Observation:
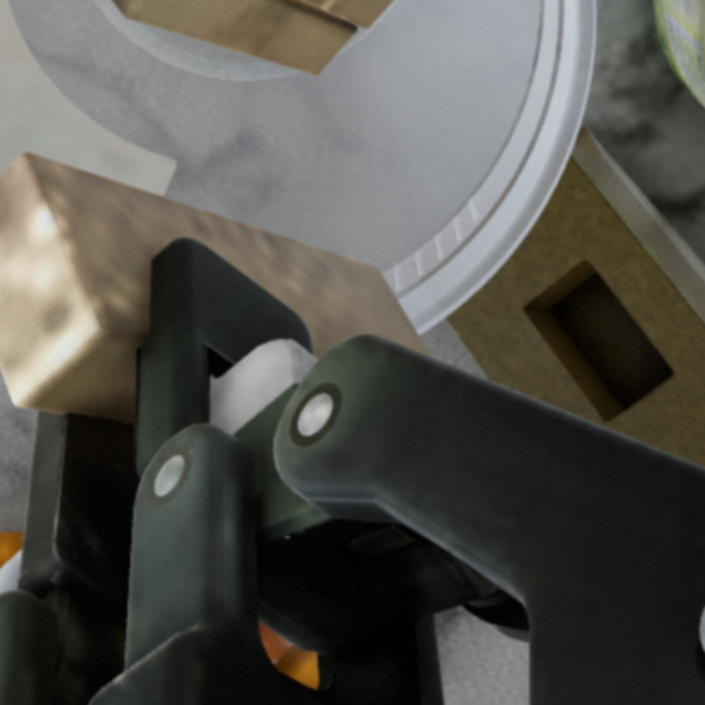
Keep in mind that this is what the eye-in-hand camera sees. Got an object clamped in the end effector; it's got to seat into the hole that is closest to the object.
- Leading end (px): (383, 364)
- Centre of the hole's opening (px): (596, 340)
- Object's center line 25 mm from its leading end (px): (281, 339)
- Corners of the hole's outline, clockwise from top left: (521, 308), (586, 257), (675, 373), (606, 424)
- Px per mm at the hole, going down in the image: 5.1
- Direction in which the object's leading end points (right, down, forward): [0.65, 0.30, 0.70]
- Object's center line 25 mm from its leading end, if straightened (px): (305, 369)
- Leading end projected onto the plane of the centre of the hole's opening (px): (595, 352)
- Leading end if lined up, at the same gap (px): (384, 346)
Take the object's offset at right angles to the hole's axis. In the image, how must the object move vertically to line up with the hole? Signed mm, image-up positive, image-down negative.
+2.5 mm
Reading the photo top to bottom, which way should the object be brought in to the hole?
Toward the top
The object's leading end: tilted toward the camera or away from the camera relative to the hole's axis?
Toward
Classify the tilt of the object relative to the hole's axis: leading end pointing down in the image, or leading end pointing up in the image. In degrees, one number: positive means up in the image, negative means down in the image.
-9
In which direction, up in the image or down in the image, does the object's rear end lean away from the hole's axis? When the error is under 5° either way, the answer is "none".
Up
